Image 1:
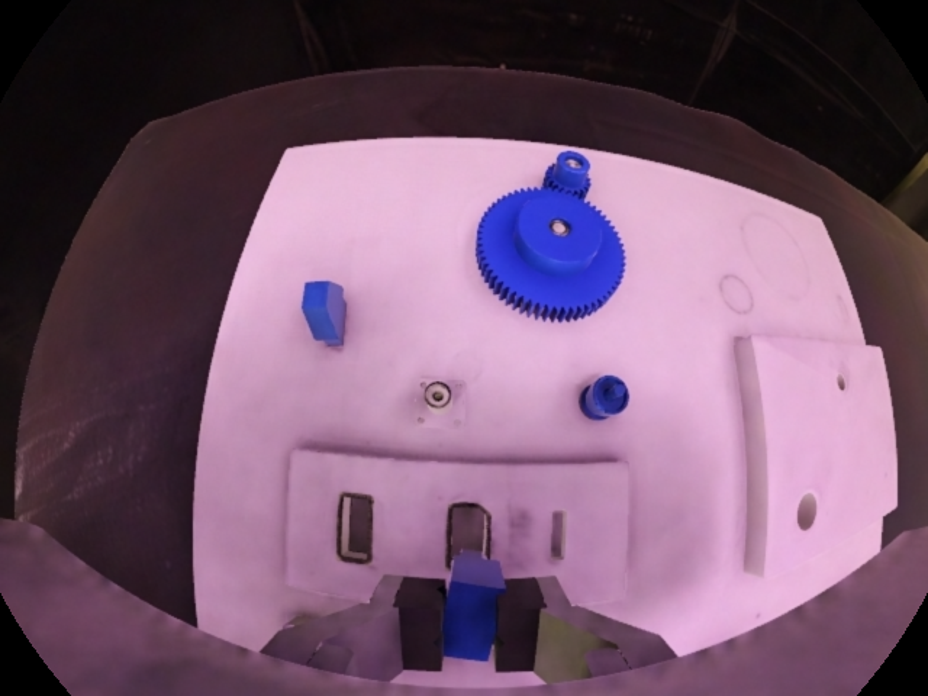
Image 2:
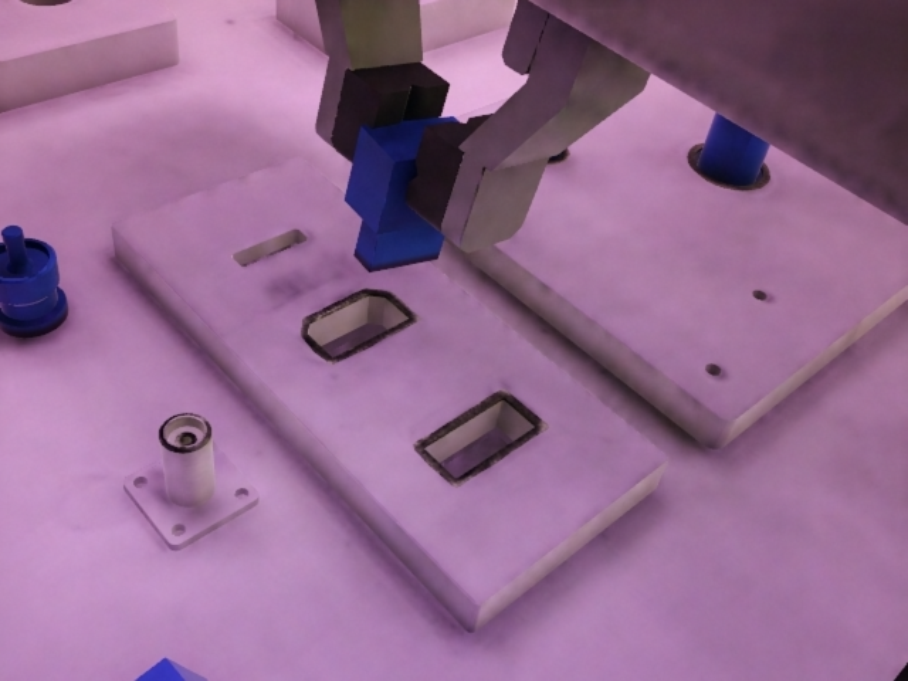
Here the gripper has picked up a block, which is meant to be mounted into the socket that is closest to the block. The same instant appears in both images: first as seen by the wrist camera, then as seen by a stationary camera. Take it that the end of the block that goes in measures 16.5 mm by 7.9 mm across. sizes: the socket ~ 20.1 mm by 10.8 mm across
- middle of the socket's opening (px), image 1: (468, 538)
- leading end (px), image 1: (470, 575)
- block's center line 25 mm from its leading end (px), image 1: (469, 621)
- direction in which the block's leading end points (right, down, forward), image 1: [0.02, 0.18, 0.98]
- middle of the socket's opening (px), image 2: (356, 321)
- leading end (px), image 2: (393, 254)
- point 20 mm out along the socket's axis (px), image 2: (362, 243)
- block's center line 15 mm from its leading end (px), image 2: (411, 189)
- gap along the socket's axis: 13.2 mm
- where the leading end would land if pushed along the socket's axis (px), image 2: (388, 304)
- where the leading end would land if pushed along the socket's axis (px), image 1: (468, 563)

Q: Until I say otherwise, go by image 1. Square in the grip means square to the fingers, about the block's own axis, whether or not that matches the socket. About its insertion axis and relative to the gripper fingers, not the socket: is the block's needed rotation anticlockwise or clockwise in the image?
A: anticlockwise

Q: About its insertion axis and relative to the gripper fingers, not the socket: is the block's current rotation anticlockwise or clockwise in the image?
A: clockwise

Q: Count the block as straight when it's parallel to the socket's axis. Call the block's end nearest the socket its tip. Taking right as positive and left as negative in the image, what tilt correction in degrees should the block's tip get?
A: -2°

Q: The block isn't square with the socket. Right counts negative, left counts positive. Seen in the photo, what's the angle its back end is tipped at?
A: 2°

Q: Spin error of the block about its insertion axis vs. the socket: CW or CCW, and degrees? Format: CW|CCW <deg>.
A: CW 7

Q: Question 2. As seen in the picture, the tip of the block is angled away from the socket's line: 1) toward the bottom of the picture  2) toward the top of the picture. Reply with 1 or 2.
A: 2

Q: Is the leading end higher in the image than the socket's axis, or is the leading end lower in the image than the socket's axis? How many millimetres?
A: lower, 8.7 mm

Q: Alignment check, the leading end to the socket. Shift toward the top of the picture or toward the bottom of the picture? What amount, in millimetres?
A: up, 8.7 mm
